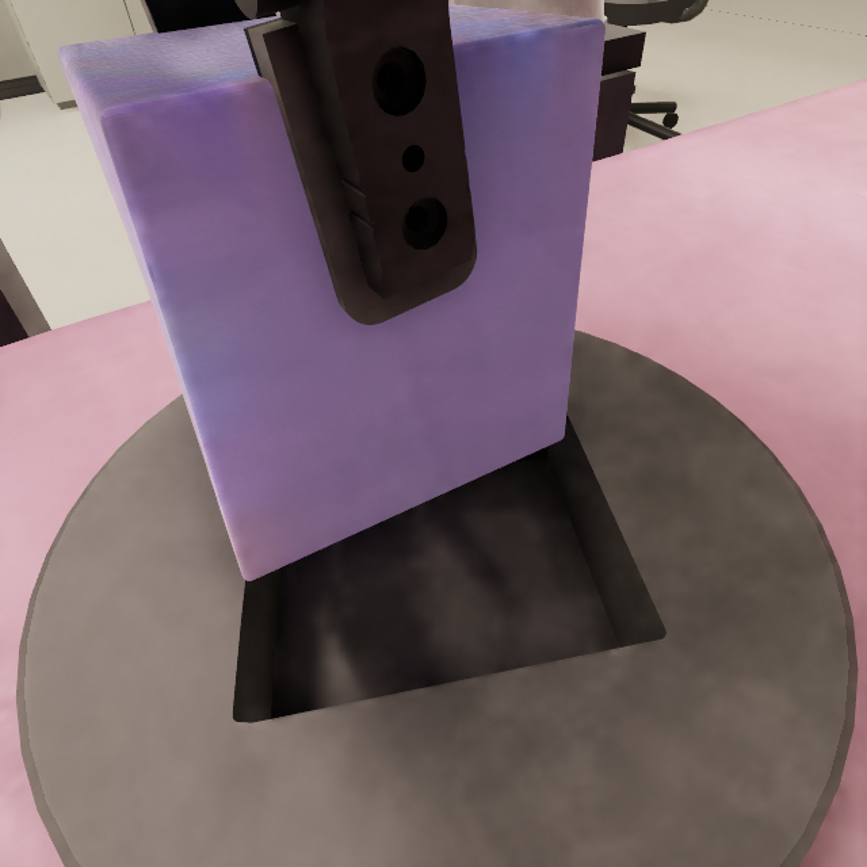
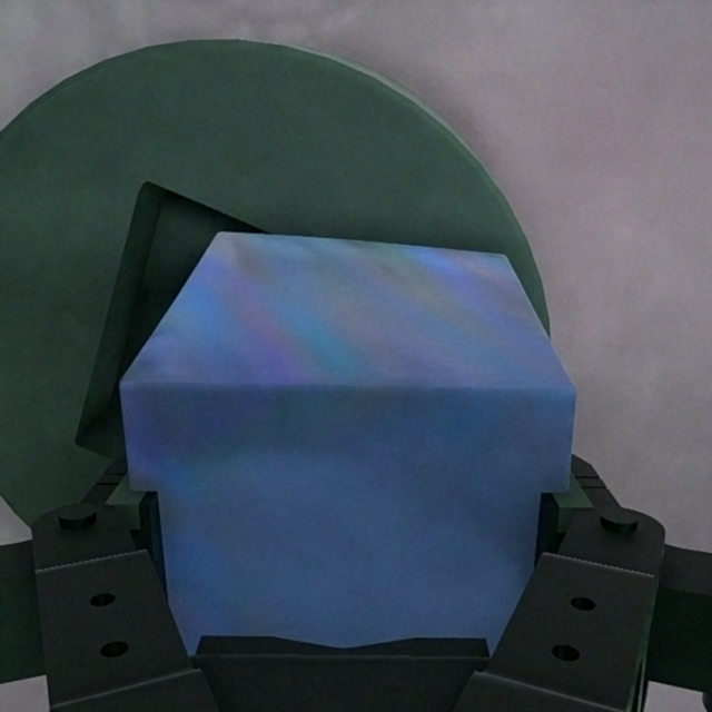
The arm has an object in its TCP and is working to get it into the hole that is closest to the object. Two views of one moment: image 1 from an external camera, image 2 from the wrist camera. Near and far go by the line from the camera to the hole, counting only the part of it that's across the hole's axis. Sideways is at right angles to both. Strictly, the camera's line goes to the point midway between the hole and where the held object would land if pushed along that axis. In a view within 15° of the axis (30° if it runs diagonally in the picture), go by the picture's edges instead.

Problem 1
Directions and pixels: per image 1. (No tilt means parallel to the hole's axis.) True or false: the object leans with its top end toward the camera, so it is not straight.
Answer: False
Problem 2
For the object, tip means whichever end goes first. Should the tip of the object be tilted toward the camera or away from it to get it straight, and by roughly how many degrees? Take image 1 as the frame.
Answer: Away from the camera, 4°
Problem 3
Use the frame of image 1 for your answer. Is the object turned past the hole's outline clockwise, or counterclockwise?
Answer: counterclockwise
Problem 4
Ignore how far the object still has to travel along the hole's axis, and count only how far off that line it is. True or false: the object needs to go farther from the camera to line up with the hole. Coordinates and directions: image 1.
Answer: False
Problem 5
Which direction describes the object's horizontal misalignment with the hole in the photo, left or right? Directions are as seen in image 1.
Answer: Left
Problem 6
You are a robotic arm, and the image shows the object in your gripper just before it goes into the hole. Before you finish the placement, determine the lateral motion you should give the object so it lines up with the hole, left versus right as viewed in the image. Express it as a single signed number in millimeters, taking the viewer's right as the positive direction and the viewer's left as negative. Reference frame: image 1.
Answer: +12.5 mm
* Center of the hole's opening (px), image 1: (429, 517)
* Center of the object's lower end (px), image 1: (360, 417)
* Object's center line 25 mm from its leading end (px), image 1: (342, 324)
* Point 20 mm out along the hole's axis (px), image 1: (424, 450)
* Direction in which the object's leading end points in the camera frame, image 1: [0.07, 0.76, 0.64]
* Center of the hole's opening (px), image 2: (235, 372)
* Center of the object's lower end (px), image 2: (358, 381)
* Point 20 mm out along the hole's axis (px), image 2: (217, 405)
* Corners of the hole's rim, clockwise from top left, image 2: (143, 179), (426, 297), (315, 538), (64, 441)
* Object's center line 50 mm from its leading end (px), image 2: (357, 485)
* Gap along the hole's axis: 4.6 mm
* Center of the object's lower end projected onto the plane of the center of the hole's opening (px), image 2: (359, 374)
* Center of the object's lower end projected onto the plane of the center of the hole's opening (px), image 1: (362, 431)
